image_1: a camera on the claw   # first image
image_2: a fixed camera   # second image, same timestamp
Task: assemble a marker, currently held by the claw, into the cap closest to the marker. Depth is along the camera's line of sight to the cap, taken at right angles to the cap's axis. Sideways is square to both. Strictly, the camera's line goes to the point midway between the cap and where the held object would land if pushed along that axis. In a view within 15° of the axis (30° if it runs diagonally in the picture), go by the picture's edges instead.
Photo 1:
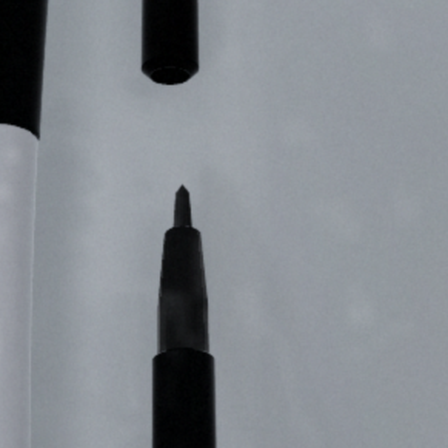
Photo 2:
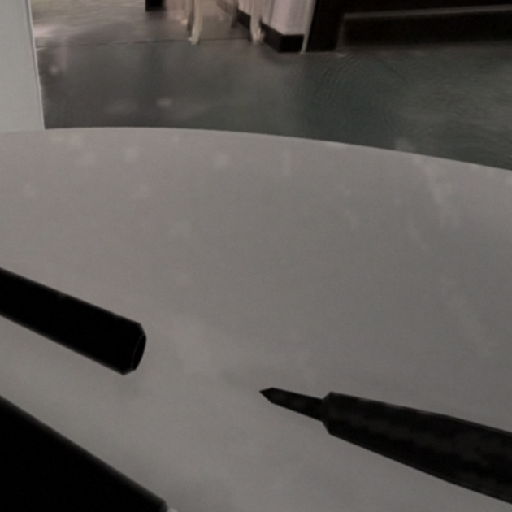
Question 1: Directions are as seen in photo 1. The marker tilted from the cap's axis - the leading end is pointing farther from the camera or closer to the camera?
Farther
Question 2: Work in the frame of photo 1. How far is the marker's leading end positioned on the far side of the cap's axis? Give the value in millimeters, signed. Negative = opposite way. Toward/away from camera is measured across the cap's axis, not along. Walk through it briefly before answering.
Photo 1: leading end at (182, 183), cap at (170, 76)
Photo 2: leading end at (258, 391), cap at (139, 352)
Let g be the gap along the axis, d the offset away from photo 1's camera, and s the offset to the right in photo 1
s ≈ 2.0 mm
In photo 1 it looks 18.3 mm out along the axis: 0.89 g + 0.45 d = 18.3
In photo 2 it looks -2.1 mm across the axis (down is positive): 0.49 d - 0.87 s = -2.1
Solving: g = 20.9 mm, d = -0.7 mm
Final answer: -0.7
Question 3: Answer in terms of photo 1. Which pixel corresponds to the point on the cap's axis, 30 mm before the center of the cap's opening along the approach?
(170, 236)
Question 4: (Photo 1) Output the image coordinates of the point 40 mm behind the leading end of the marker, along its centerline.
(183, 411)
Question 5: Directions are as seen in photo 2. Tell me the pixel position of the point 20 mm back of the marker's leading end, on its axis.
(418, 439)
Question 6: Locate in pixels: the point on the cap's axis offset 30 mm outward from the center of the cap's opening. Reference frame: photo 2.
(320, 432)
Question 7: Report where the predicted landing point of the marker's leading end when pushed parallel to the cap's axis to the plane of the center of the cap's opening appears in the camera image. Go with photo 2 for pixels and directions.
(143, 341)
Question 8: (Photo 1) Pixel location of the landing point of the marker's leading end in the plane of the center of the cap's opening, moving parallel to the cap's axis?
(181, 74)
